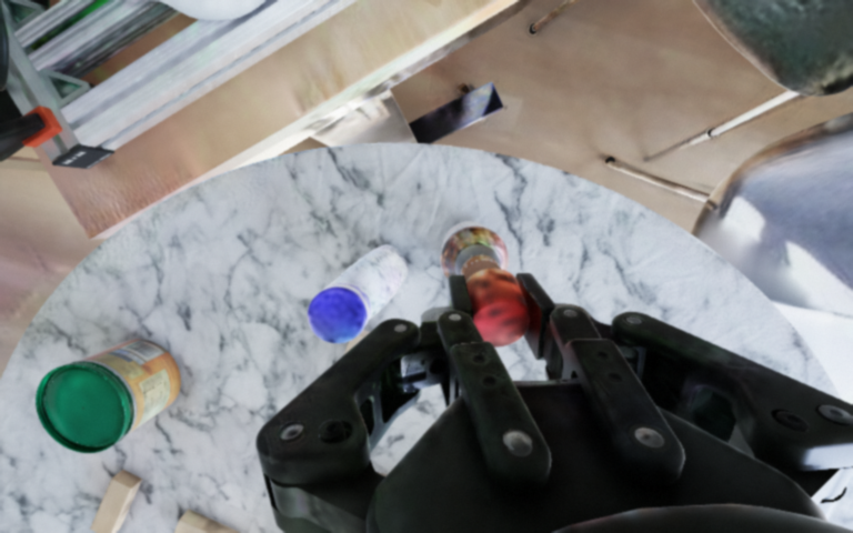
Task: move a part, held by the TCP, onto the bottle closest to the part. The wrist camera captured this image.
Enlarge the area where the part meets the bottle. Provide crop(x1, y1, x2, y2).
crop(450, 220, 570, 340)
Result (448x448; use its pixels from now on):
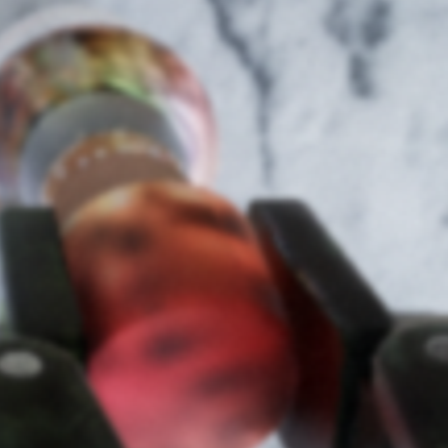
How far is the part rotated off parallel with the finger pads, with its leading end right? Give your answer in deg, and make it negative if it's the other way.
-0.9
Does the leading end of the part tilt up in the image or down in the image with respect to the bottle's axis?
Up
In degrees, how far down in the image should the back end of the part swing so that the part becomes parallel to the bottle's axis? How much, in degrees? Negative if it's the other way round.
-24.3
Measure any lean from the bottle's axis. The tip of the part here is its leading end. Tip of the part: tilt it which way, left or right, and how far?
5.9° to the right
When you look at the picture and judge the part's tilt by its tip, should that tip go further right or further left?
The tip should go further right.
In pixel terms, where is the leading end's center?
(149, 270)
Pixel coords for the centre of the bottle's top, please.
(126, 228)
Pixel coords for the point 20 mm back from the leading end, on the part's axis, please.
(184, 385)
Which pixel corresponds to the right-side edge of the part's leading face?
(258, 265)
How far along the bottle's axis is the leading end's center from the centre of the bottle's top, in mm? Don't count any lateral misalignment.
Unclear from nearly end-on: roughly 13 to 33 mm. A look from the side would settle it.
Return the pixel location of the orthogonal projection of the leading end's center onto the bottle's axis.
(144, 271)
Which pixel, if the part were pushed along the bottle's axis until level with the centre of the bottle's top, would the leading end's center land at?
(130, 228)
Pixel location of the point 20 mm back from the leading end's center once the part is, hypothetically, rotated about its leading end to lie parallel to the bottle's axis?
(169, 313)
